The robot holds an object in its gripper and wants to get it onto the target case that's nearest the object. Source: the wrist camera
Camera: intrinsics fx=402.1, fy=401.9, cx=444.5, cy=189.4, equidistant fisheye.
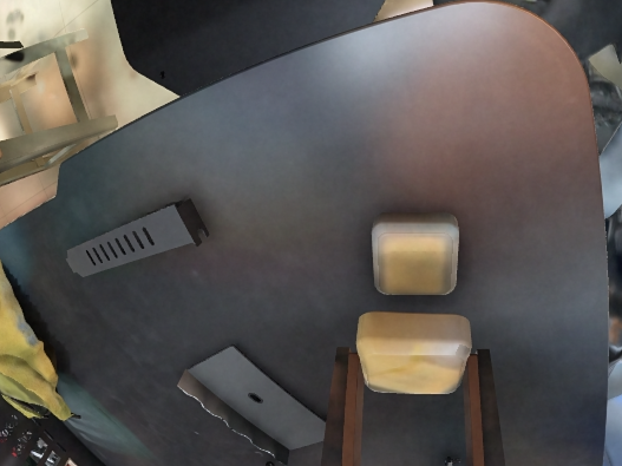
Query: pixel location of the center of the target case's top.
(415, 265)
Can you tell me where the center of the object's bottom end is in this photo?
(413, 340)
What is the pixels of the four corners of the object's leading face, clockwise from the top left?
(357, 308), (471, 312), (458, 363), (365, 361)
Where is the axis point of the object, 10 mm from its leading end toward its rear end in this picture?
(413, 367)
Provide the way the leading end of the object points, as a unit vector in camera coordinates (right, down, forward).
[-0.04, -0.62, 0.78]
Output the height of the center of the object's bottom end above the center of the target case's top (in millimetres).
35.0
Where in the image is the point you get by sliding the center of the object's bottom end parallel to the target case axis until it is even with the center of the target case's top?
(414, 279)
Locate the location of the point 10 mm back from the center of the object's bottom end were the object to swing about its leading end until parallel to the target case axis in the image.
(413, 362)
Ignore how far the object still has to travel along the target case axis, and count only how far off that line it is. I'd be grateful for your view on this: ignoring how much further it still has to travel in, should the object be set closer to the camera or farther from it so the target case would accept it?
closer
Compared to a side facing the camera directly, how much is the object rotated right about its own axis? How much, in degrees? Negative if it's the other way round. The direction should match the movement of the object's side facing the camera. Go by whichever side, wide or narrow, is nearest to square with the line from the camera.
1
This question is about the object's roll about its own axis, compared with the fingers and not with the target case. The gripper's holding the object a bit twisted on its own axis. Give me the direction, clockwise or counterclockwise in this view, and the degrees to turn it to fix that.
Counterclockwise, 2°
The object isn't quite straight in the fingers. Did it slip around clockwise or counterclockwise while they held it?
It slipped around clockwise, 2 degrees.
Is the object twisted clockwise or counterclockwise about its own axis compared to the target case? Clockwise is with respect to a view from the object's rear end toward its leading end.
Clockwise
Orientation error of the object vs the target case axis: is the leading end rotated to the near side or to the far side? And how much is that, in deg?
16 degrees to the near side
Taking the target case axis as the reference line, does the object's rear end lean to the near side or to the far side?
Far side
